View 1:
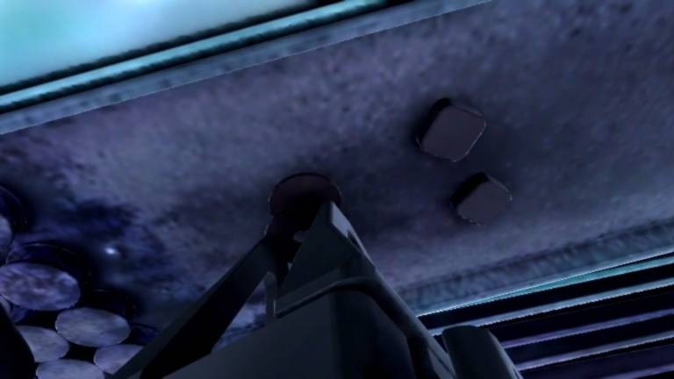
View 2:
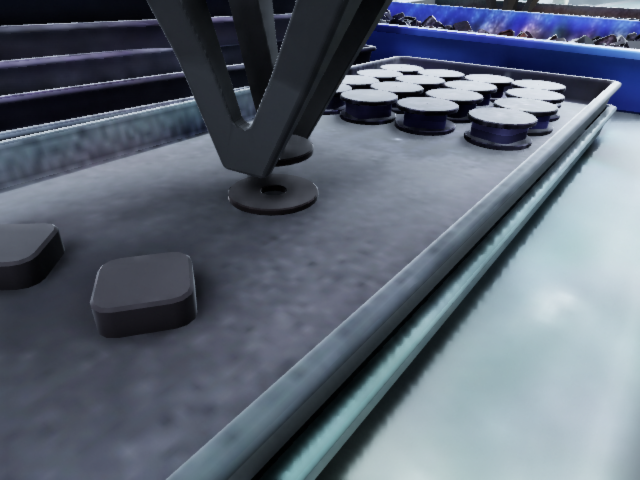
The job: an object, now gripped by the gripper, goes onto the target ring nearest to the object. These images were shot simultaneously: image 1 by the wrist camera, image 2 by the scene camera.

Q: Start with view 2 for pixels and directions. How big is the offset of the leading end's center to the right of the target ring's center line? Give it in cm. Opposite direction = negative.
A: -0.12
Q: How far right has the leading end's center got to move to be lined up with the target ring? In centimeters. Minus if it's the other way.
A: 0.12
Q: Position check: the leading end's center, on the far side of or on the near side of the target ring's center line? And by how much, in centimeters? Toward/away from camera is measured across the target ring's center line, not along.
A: far side, 0.53 cm
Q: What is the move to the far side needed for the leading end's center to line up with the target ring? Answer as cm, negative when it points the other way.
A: -0.53
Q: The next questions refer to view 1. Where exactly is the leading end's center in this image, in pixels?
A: (303, 234)
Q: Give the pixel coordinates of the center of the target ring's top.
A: (305, 205)
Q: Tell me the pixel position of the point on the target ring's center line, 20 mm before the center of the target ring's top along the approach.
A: (310, 240)
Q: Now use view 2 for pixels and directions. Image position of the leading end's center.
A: (268, 151)
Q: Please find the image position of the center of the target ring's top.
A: (273, 189)
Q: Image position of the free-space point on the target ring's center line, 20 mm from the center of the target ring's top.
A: (271, 129)
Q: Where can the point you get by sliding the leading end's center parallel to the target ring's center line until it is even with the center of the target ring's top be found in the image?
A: (269, 183)
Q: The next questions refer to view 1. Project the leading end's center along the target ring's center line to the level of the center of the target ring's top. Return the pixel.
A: (301, 215)
